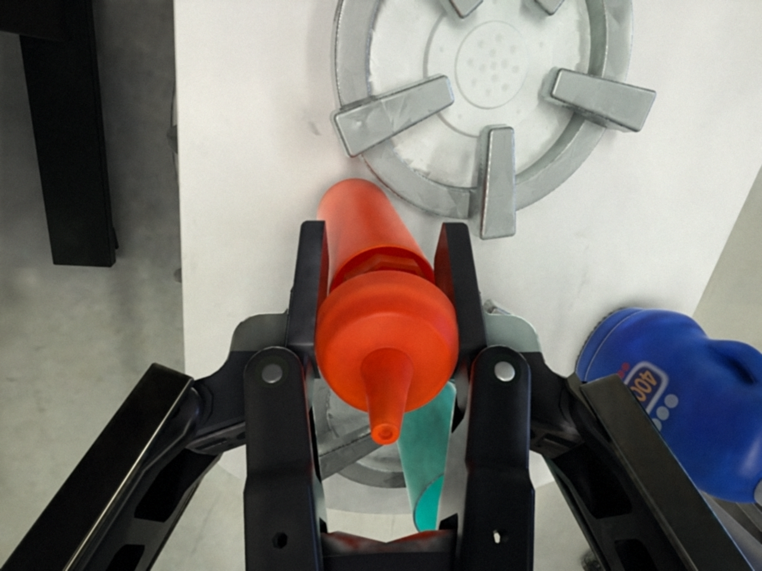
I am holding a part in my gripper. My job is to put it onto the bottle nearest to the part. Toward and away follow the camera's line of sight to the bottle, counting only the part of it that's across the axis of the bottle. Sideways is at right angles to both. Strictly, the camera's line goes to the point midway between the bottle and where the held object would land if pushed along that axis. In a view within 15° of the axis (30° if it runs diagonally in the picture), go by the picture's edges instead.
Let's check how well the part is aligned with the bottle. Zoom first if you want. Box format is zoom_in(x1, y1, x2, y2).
zoom_in(170, 110, 520, 460)
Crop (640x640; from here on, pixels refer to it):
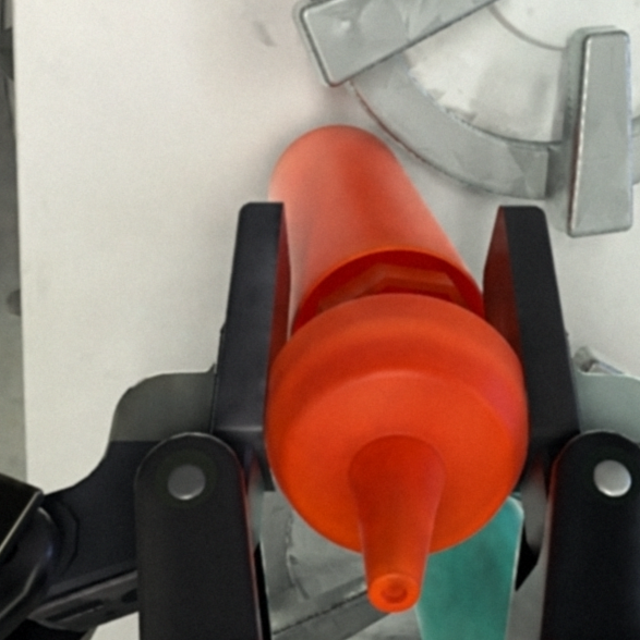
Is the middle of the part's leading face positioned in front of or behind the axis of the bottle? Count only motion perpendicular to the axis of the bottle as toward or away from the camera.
In front
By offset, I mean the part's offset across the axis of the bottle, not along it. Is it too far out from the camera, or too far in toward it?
Too far in toward the camera, 6 mm.
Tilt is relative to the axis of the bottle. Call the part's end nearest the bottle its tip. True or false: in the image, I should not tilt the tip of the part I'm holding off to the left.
False
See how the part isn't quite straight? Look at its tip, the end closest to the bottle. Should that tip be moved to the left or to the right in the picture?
Left
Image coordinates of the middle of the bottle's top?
(401, 360)
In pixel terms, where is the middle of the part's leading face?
(396, 412)
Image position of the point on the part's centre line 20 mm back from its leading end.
(402, 507)
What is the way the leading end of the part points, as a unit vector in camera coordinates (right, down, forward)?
[-0.02, -0.42, 0.91]
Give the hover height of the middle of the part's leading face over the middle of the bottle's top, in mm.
22
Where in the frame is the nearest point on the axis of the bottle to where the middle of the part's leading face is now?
(438, 432)
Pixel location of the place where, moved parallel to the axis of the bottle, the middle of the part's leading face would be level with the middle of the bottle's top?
(365, 342)
